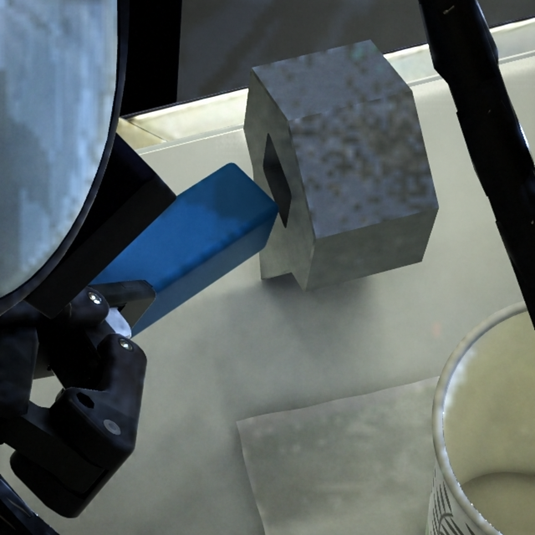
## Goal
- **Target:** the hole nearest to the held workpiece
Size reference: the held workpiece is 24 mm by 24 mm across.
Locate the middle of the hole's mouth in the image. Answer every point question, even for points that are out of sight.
[276, 181]
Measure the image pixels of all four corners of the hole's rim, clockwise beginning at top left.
[267, 129], [292, 194], [285, 231], [262, 168]
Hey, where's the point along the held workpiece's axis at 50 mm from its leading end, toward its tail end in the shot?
[138, 277]
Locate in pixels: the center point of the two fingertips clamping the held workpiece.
[112, 289]
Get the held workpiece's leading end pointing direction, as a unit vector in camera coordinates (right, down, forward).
[0.70, -0.48, 0.53]
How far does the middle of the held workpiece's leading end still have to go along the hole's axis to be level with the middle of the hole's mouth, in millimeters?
12.0 mm
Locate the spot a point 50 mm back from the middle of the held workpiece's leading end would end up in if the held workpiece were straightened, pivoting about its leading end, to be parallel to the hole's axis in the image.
[103, 240]
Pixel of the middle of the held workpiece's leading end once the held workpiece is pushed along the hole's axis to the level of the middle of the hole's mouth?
[285, 194]
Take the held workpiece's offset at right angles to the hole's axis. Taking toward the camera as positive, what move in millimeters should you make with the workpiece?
-7.0 mm
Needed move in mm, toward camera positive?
-7.0 mm
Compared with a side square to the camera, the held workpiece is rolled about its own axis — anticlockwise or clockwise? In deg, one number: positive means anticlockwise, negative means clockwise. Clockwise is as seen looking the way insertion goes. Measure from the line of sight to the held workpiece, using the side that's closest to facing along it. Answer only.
22
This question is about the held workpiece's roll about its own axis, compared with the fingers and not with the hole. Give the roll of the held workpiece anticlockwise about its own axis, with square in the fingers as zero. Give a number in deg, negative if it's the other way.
2
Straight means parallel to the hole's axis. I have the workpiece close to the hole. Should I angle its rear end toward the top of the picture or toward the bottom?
Top
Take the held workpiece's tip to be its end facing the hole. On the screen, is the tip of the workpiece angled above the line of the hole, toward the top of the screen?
Yes
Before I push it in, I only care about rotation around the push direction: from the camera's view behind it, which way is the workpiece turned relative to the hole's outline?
Counterclockwise
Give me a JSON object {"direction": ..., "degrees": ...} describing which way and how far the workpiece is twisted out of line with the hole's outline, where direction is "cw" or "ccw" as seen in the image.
{"direction": "ccw", "degrees": 3}
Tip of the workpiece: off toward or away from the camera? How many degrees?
Away, 22°
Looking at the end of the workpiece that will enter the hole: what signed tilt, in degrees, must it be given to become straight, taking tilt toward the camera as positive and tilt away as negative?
22°
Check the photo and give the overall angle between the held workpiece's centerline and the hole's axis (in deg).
27°
